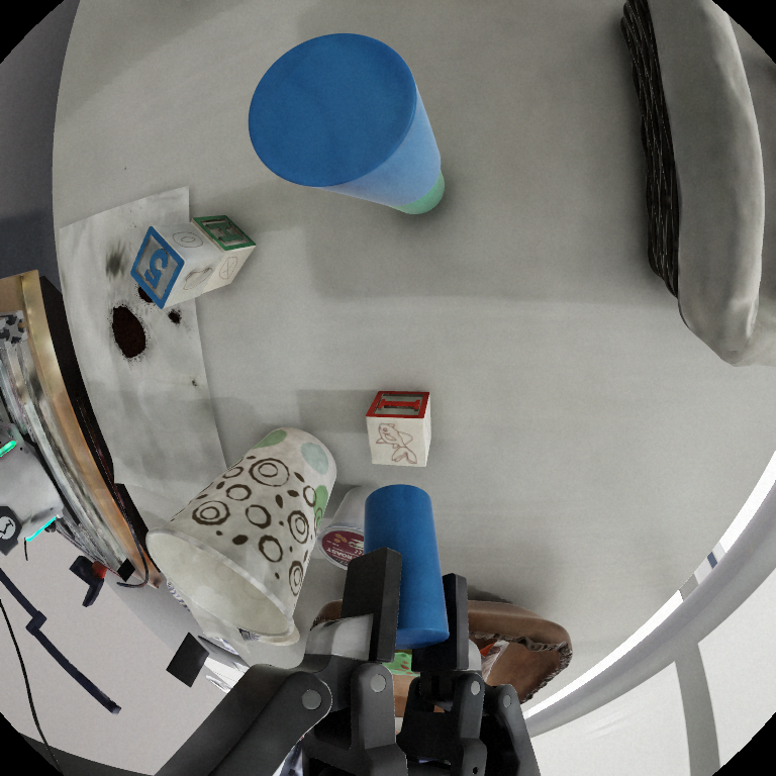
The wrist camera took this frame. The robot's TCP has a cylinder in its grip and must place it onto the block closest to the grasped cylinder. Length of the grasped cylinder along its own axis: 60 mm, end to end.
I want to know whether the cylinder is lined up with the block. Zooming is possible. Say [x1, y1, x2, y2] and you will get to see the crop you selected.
[190, 330, 560, 700]
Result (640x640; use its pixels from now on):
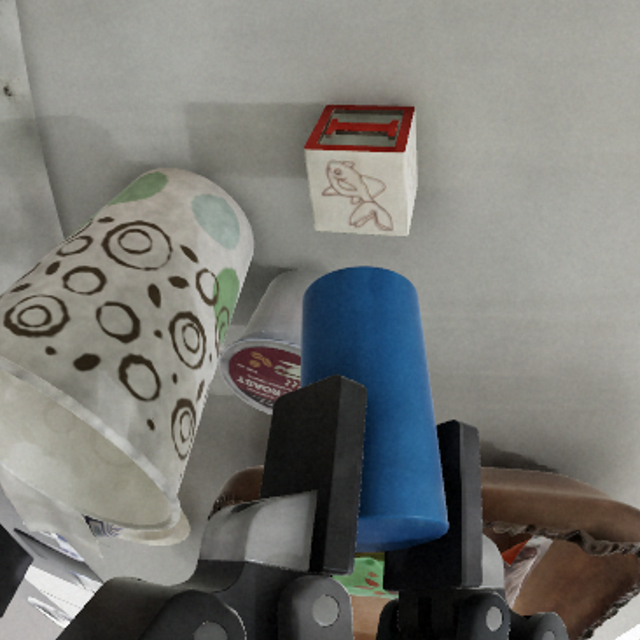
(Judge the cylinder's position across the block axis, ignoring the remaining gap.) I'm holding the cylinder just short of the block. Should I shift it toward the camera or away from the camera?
I should shift it toward the camera.
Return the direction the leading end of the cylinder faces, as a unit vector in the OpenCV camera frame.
[-0.02, -0.56, 0.83]
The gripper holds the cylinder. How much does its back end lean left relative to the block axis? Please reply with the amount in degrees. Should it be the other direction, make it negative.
-14.1
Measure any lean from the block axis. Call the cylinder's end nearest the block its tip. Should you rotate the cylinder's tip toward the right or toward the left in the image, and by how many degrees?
Toward the right, 14.1°
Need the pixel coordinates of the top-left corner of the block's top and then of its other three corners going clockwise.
(302, 149), (405, 152), (408, 236), (313, 231)
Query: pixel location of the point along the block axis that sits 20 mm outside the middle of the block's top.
(343, 236)
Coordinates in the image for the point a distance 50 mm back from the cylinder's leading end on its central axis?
(370, 491)
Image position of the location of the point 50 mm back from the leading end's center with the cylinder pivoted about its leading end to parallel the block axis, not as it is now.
(313, 474)
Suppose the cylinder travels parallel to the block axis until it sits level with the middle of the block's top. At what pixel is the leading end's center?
(383, 211)
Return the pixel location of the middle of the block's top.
(356, 194)
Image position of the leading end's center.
(360, 302)
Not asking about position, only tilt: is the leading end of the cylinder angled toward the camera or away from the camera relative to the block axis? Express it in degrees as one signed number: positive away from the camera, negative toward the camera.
-5.2
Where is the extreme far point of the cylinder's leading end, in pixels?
(348, 333)
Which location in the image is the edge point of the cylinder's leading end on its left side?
(302, 296)
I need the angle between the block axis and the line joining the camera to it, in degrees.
36.6°
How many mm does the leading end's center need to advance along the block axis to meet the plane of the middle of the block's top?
38.8 mm
